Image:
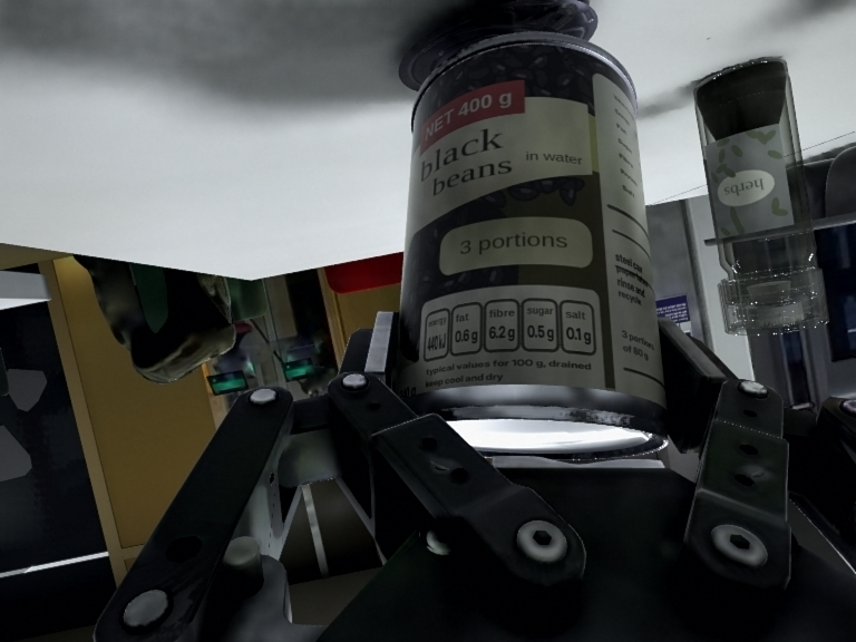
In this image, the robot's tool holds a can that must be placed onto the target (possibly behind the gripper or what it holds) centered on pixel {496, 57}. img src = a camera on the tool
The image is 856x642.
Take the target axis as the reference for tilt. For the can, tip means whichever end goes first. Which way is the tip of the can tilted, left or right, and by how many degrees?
Right, 8 degrees
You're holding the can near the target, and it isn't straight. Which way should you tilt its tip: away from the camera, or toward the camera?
toward
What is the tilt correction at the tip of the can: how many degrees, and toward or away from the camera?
27° toward the camera
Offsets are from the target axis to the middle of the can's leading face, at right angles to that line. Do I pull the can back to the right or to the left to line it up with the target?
left
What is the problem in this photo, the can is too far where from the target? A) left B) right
B
